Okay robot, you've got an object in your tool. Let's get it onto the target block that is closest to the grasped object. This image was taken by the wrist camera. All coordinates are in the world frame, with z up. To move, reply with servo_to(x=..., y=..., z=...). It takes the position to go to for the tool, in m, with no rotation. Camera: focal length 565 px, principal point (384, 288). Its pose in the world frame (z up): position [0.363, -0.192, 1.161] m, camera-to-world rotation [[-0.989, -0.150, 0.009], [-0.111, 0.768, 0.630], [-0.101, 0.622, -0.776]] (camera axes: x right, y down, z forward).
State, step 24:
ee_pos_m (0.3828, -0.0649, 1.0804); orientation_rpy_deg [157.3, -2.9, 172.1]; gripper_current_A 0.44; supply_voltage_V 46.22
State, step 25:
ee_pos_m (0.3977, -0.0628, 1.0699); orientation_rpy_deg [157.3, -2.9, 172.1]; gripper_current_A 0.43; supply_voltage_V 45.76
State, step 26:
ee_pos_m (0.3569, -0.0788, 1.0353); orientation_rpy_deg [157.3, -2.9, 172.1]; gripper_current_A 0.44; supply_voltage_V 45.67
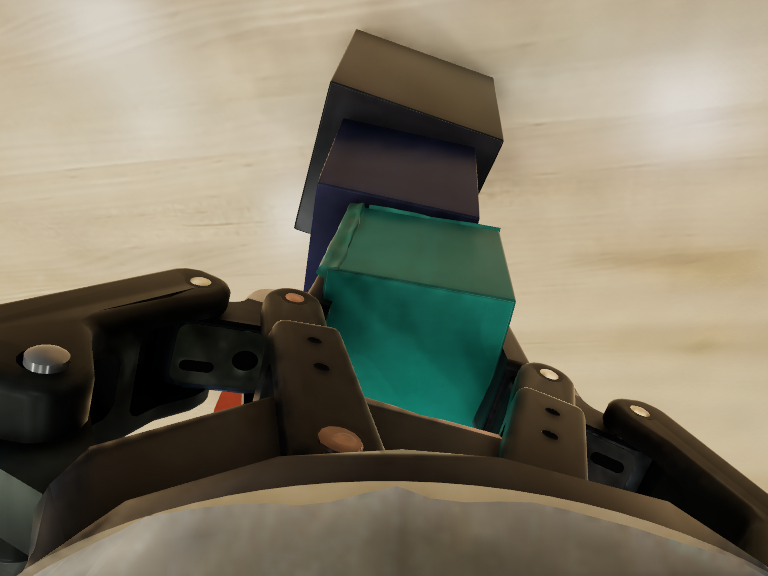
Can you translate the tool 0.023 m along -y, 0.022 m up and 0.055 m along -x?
servo_to(x=0.3019, y=-0.1018, z=1.0573)

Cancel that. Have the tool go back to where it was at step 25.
servo_to(x=0.3977, y=-0.0628, z=1.0699)
